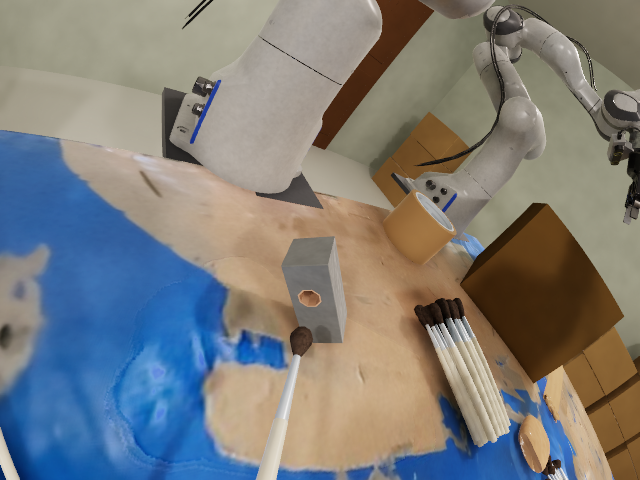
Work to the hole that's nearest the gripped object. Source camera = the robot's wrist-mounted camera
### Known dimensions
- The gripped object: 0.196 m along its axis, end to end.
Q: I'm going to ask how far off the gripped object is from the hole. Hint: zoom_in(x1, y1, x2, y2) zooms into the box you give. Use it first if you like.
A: zoom_in(240, 240, 400, 400)
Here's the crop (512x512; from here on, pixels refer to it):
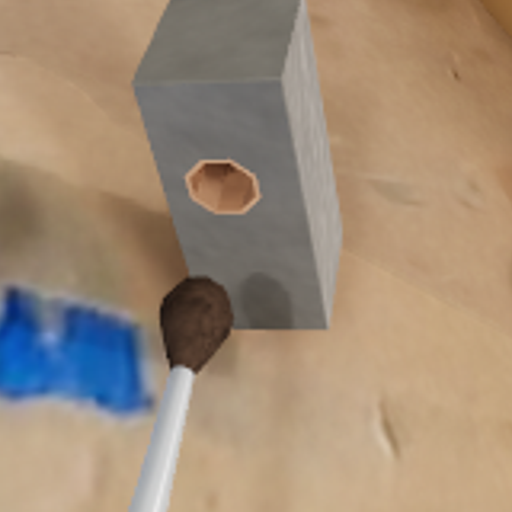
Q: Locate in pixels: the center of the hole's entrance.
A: (222, 187)
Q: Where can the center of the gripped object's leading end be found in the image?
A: (203, 288)
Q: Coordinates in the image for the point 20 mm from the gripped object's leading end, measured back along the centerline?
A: (182, 374)
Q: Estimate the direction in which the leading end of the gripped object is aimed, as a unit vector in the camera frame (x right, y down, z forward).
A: [0.13, -0.45, 0.88]
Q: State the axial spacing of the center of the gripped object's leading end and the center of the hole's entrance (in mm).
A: 29.9 mm
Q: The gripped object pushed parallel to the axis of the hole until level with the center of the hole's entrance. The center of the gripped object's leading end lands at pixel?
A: (234, 175)
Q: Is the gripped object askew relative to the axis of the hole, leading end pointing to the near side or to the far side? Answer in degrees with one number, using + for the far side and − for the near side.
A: 5
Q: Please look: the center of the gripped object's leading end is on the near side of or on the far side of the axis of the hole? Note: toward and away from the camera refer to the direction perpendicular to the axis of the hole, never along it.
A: Near side
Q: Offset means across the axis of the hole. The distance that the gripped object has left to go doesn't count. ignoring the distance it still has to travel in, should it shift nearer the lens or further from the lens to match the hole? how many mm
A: further from the lens, 4.0 mm
